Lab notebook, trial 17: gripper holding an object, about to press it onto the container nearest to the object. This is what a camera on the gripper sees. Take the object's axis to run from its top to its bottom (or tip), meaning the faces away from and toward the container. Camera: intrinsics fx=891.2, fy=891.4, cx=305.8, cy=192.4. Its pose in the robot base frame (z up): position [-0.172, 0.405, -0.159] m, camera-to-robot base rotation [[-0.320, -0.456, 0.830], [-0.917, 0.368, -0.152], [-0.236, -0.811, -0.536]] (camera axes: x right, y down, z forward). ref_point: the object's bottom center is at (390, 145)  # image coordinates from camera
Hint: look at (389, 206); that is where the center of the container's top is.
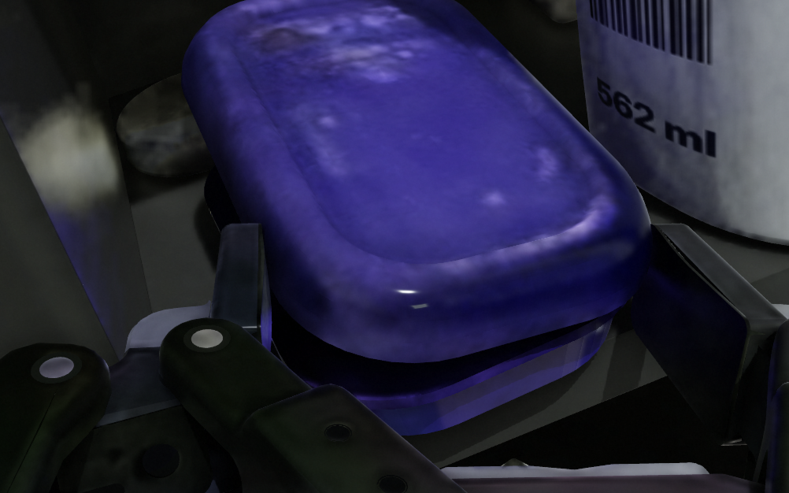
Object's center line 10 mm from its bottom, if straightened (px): (381, 103)

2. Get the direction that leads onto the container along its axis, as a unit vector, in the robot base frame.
[0.00, 0.00, -1.00]
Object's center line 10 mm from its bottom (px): (394, 105)

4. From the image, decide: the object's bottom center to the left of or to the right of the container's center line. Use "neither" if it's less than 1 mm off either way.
Right

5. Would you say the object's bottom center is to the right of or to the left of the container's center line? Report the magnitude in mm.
Right, 3 mm
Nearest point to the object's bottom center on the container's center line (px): (373, 139)

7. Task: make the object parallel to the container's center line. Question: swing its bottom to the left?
No

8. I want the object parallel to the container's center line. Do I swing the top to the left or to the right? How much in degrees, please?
Left, 14°

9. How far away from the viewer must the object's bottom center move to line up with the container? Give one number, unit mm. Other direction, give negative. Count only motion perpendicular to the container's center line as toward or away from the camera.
+4

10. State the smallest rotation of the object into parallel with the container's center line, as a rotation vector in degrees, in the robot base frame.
[-12, 12, 0]

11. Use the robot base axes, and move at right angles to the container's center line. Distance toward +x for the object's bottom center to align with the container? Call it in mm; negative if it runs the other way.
+5
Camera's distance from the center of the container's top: 19.9 cm
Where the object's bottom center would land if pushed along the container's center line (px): (405, 213)

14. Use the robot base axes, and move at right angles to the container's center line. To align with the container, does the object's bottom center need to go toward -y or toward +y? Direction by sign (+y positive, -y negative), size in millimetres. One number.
+2
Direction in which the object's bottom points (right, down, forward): [-0.02, 0.76, 0.65]
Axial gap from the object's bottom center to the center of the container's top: 18 mm

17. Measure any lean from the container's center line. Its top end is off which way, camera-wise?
Toward the camera.

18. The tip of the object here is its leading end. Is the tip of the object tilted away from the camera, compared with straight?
Yes
